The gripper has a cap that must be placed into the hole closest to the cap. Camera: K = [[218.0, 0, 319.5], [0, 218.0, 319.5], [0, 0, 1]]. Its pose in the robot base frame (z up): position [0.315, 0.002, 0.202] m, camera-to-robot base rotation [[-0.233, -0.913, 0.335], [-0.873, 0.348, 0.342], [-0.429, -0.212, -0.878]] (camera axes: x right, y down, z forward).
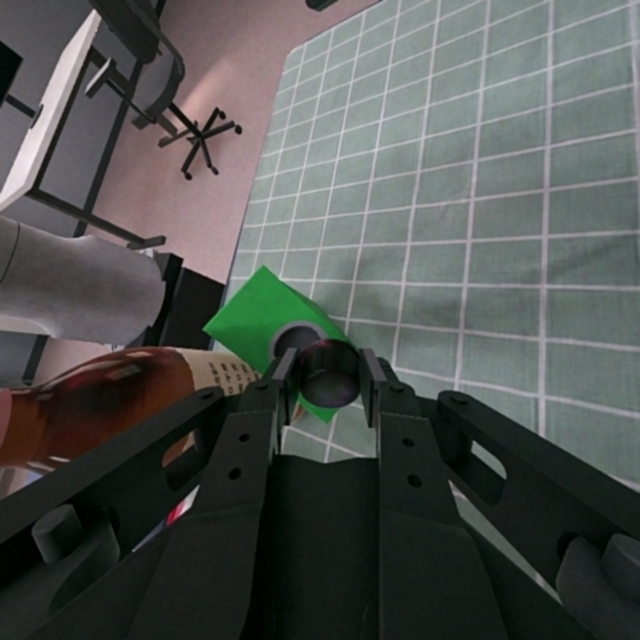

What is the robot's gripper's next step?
Swing the cap's rear end 13° to the right and 32° toward the top of the picture, pivoting on its leading end. Move the cap 13 mm to the left. Then guide it straight in.
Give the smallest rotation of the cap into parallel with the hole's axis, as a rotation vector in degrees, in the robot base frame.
[16, 20, 23]
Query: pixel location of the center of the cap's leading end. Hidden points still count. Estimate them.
(329, 360)
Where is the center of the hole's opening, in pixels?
(300, 352)
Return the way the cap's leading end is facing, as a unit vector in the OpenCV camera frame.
[0.03, -0.59, 0.81]
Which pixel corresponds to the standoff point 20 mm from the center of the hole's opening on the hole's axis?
(305, 359)
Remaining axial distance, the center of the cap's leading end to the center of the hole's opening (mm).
Hard to tell from nearly end-on: probably 20 to 36 mm. A look from the side would help.
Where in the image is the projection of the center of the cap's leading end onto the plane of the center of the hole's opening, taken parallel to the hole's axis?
(319, 350)
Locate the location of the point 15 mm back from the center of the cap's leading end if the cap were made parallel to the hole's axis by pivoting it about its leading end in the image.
(337, 368)
